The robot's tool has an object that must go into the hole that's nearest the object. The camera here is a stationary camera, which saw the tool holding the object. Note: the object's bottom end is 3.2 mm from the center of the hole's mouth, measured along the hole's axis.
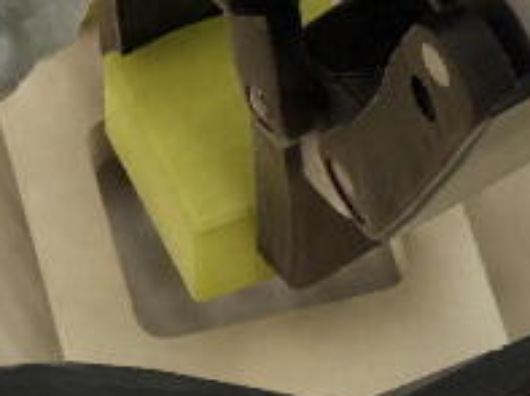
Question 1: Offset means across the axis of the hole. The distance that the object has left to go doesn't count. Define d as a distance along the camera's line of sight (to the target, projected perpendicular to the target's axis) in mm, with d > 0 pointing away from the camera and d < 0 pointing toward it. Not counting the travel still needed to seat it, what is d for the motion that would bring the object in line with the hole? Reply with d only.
-1
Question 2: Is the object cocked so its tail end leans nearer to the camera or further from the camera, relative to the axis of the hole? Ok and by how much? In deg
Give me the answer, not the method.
3 degrees further
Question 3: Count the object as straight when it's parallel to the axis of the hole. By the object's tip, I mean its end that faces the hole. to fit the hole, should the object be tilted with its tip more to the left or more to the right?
right
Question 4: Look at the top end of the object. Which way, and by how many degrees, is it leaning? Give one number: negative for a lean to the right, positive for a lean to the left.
-2°
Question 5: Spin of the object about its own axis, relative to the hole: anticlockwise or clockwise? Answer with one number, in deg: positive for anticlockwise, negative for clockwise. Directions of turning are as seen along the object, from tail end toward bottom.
10
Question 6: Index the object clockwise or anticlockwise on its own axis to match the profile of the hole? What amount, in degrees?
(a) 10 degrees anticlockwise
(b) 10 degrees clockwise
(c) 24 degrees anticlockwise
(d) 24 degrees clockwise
b
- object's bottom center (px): (257, 181)
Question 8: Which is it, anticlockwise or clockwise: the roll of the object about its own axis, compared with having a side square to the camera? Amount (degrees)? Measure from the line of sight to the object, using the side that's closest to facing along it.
24 degrees anticlockwise
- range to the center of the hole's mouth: 57.5 cm
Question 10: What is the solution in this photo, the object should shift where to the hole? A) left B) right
A
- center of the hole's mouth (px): (246, 201)
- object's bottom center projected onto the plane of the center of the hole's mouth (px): (258, 195)
